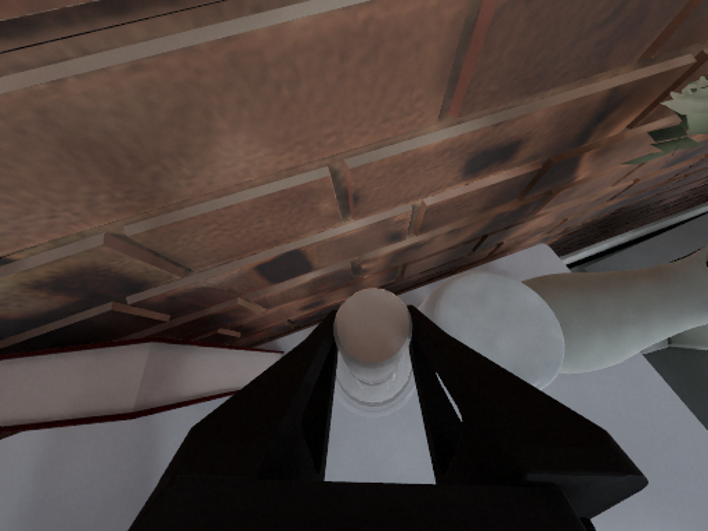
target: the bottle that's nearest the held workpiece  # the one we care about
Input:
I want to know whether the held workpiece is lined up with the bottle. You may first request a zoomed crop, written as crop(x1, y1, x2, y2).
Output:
crop(320, 290, 460, 430)
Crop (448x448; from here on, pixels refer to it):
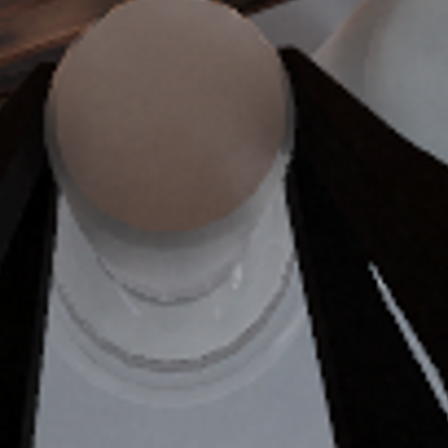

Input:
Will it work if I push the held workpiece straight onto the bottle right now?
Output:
Not yet. Tilt the held workpiece's tail end 10.0° toward the bottom of the picture, pivoting on its lower end. Shift the held workpiece 6 mm toward the bottom of the picture. Then slide it straight on.
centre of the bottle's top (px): (167, 200)
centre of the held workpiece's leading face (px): (167, 161)
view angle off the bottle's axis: 1.9°
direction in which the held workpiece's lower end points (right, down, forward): [0.06, 0.56, 0.82]

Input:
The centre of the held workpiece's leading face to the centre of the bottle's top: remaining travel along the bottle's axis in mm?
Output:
Can't tell exactly when looking along the axis: about 2 to 16 mm. A side view would settle it.
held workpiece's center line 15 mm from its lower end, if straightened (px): (167, 152)
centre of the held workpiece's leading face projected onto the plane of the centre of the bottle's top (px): (166, 165)
